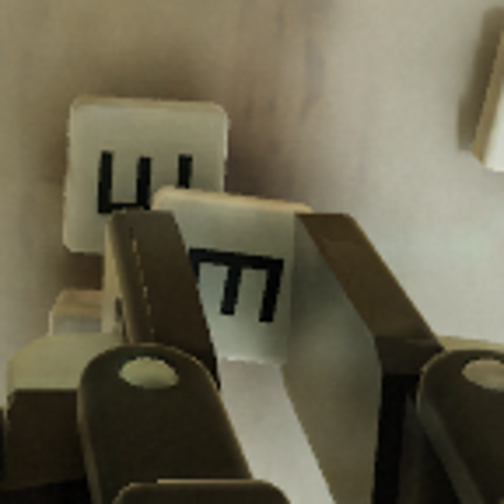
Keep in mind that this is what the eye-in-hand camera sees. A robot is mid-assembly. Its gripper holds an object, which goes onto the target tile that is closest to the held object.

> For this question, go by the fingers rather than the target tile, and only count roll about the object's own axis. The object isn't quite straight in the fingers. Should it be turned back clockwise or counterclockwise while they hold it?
It should be turned back counterclockwise, 6 degrees.
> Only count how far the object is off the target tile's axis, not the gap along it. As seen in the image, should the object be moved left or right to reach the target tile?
Left
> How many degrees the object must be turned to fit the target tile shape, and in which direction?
5° counterclockwise
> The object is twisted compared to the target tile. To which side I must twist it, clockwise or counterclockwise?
Counterclockwise
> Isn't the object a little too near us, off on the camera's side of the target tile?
No
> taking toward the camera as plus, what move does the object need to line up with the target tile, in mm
+11.4 mm
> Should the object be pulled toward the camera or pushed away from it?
pulled
